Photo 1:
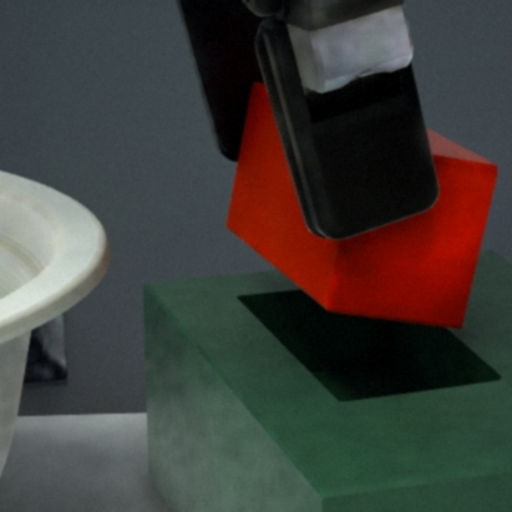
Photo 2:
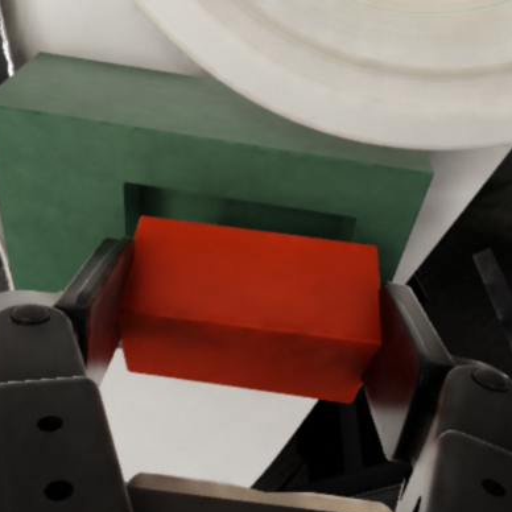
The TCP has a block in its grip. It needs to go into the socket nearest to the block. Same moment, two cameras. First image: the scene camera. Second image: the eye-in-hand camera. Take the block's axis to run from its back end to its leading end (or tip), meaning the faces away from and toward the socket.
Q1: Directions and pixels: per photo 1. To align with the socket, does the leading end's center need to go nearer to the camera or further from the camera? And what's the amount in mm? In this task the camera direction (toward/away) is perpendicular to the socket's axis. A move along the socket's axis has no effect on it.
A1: Nearer, 4.4 mm

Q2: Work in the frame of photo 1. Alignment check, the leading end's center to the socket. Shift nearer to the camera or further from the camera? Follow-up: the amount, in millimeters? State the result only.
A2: Nearer, 4.4 mm

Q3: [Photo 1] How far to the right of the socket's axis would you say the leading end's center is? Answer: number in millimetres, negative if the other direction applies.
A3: -4.6

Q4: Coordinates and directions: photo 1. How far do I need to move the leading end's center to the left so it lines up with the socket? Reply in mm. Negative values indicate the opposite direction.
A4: -4.6

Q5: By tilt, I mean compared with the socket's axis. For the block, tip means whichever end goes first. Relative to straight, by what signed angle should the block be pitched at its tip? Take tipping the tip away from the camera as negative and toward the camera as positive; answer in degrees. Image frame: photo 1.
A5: -5°

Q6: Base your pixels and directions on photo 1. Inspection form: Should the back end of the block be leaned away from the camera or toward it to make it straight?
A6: The back end should be leaned 5° toward the camera.
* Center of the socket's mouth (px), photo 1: [368, 335]
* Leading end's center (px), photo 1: [343, 278]
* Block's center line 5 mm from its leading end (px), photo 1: [349, 252]
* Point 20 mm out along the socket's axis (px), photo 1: [369, 230]
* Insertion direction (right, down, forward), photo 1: [-0.01, 0.95, 0.30]
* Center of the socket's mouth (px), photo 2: [233, 251]
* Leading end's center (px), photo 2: [253, 266]
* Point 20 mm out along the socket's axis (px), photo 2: [226, 297]
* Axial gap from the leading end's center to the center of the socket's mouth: 9.5 mm
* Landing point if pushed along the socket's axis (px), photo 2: [255, 246]
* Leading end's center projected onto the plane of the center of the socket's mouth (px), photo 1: [343, 327]

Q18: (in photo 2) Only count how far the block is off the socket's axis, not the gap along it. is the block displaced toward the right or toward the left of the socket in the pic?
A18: toward the right

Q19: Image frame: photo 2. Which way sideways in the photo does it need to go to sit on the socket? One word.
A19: left
